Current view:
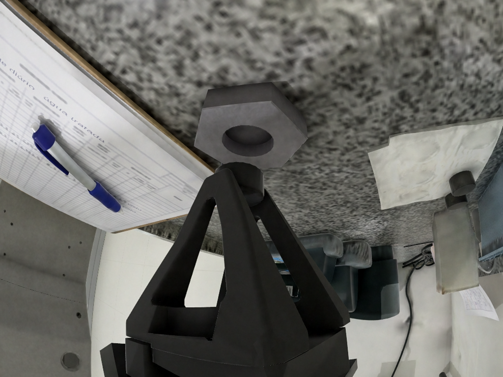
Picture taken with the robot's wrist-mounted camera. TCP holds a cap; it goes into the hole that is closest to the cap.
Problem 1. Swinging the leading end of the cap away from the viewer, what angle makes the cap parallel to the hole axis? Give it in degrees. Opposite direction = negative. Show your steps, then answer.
If it were straight, the cap would be seen about 61° from end-on
It's seen about 58° from end-on
Its back end leans 61 - 58 = 3° toward the viewer, so its leading end points away from the viewer
So: -3

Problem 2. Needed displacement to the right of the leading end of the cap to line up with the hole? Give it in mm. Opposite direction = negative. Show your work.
Leading end at [239, 175], hole at [247, 142]
Gap along the axis ≈ 15.2 mm
Pushed straight in, it lands at [241, 150]
Its miss has a component of 5.2 px to the left
Scale that way ≈ 1.9 px/mm
Offset = 5.2 / 1.9 = 2.7 mm
So: 2.7

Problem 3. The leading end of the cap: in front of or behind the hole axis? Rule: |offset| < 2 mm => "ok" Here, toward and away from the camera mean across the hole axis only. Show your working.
Leading end at [239, 175], hole at [247, 142]
Gap along the axis ≈ 15.2 mm
Pushed straight in, it lands at [241, 150]
Its miss has a component of 8.9 px away from the viewer
Scale that way ≈ 1.11 px/mm
Offset = 8.9 / 1.11 = 8.0 mm
So: behind

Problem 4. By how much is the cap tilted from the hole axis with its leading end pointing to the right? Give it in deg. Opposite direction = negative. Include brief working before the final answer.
Leading end at [239, 175]
10 mm back along its center line: [238, 192]
If it were straight, that would be at [237, 192]
The difference has a component of 0.9 px to the right
At about 2.05 px/mm, that's 0.9 / 2.05 = 0.4 mm
Its back end leans asin(0.4 / 10) = 2° that way, so its leading end points to the left
So: -2

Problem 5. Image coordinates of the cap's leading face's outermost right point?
[263, 176]

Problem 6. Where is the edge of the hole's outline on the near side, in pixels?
[249, 124]

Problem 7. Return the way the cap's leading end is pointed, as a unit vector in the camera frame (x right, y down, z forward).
[0.02, -0.87, 0.48]
